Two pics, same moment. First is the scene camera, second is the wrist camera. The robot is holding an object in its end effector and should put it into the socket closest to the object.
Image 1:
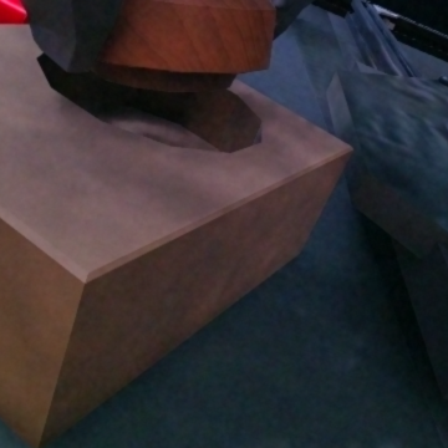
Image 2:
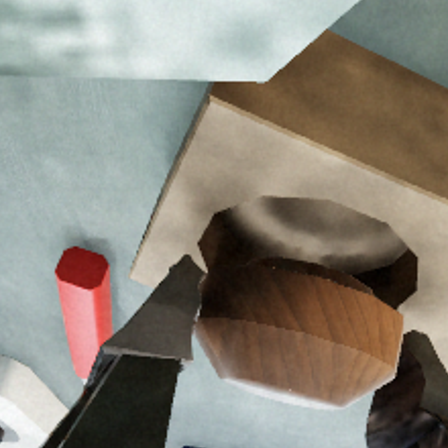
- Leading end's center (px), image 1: [163, 77]
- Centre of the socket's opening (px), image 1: [157, 92]
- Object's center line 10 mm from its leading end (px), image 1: [165, 26]
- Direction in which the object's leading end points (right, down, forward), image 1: [-0.12, 0.89, 0.44]
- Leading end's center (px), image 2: [309, 283]
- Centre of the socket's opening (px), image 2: [307, 269]
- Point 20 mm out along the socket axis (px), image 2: [293, 349]
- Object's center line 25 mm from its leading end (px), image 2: [281, 394]
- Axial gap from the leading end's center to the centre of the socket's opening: 3.8 mm
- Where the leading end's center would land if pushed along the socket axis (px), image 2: [311, 268]
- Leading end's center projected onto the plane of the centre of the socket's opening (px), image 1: [158, 93]
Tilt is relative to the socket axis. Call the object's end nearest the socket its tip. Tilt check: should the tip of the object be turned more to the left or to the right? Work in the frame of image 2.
left
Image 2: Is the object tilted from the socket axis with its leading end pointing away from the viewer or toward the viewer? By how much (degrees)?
Toward, 15°
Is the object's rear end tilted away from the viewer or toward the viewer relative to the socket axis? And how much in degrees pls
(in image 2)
Away, 15°
